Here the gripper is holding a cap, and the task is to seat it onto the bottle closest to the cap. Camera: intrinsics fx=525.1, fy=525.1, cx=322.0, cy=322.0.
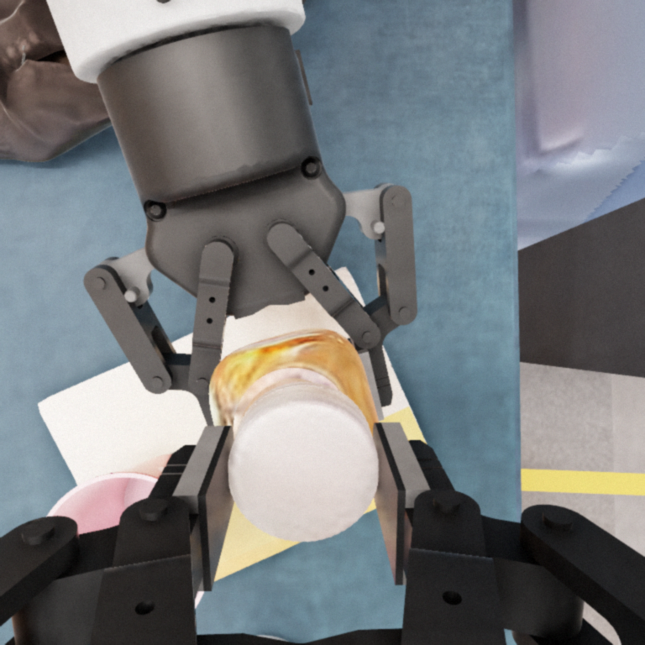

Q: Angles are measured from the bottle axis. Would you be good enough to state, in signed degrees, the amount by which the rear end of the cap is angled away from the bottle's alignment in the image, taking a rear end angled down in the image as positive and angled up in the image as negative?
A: +13°

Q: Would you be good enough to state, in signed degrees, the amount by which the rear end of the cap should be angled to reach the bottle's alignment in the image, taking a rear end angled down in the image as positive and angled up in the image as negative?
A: -13°

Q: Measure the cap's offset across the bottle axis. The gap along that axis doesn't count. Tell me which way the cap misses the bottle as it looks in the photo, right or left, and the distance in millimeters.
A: Right, 3.8 millimeters

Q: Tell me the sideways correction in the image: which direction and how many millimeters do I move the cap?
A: Left, 3.8 mm

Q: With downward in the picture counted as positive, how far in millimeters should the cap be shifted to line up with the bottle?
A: -1.7 mm
